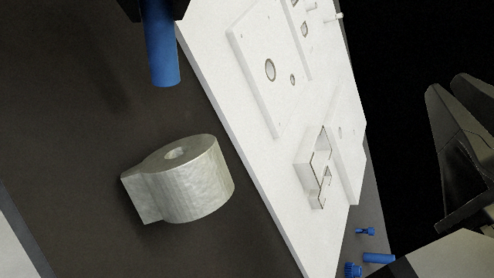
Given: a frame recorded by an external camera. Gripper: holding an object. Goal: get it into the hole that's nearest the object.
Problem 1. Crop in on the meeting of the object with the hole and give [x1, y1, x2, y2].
[60, 0, 330, 270]
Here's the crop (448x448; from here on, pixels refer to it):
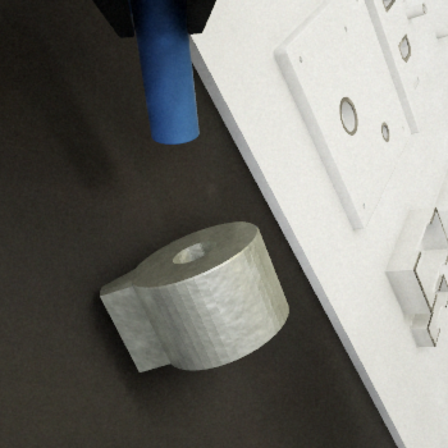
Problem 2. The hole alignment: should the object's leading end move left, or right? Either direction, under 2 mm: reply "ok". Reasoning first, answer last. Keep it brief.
Leading end at (176, 138), hole at (194, 252)
Gap along the axis ≈ 36.6 mm
Pushed straight in, it lands at (219, 242)
Its miss has a component of 26.9 px right
Scale that way ≈ 3.06 px/mm
Offset = 26.9 / 3.06 = 8.8 mm
Final answer: Left
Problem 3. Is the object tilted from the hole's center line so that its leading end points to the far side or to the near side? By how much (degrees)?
Far side, 17 degrees
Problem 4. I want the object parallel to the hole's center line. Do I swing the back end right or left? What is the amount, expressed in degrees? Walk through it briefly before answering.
Leading end at (176, 138)
30 mm back along its center line: (162, 39)
If it were straight, that would be at (135, 41)
The difference has a component of 25.0 px right
At about 3.51 px/mm, that's 25.0 / 3.51 = 7.1 mm
Its back end leans asin(7.1 / 30) = 14° that way, so its leading end points left
Final answer: Left, 14 degrees
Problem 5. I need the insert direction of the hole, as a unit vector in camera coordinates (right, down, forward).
[0.31, 0.89, 0.34]
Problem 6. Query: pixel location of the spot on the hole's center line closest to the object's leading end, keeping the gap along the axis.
(148, 148)
